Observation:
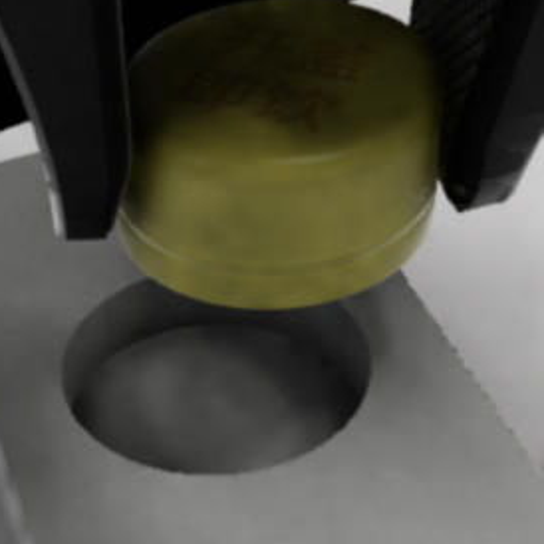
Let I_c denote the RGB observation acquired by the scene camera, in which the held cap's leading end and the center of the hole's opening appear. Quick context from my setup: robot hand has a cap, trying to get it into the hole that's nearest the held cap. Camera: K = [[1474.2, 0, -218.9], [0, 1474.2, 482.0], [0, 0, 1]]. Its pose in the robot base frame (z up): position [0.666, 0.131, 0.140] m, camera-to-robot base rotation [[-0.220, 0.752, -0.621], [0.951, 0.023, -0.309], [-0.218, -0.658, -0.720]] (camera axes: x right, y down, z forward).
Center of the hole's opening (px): (211, 363)
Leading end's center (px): (269, 211)
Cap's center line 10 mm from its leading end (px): (273, 130)
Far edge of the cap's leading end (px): (268, 124)
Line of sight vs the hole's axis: 46°
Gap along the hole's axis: 21.1 mm
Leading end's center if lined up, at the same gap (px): (210, 219)
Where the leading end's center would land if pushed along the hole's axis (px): (266, 357)
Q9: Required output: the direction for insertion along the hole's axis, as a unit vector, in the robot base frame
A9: [0.00, 0.00, -1.00]
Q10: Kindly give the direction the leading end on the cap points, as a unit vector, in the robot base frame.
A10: [0.02, -0.01, -1.00]
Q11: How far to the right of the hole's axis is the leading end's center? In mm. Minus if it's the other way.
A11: 6.0
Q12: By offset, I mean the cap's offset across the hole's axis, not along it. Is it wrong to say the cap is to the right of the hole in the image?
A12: No
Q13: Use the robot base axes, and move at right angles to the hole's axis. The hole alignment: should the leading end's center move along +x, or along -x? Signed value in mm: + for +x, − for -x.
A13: 1.0
